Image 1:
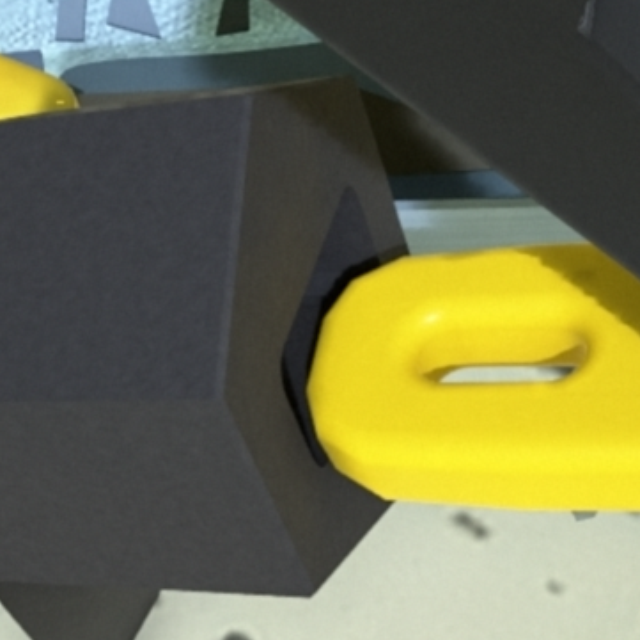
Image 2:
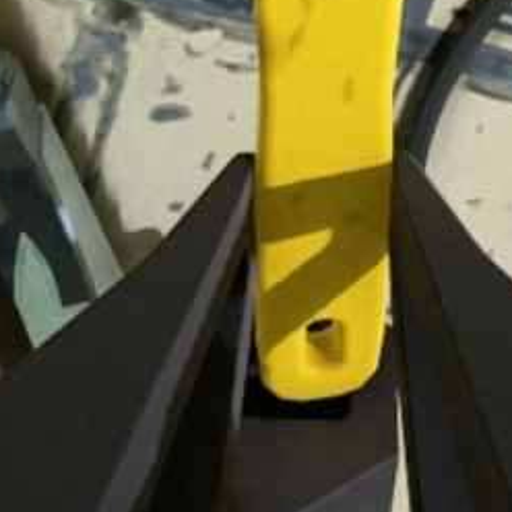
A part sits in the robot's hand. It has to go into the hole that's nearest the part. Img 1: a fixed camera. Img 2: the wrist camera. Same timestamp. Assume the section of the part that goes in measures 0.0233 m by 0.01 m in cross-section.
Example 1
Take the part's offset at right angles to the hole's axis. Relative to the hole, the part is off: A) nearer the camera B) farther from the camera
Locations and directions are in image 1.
A

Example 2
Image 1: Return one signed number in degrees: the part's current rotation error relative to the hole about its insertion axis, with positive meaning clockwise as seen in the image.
-11

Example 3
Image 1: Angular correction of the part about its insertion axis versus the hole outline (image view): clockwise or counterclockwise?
clockwise

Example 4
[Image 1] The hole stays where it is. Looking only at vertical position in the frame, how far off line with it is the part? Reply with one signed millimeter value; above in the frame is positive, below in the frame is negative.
-5.2 mm

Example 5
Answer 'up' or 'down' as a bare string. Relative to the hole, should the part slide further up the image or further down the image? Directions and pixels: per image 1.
up

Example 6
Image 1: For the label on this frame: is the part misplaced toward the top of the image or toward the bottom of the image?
Bottom
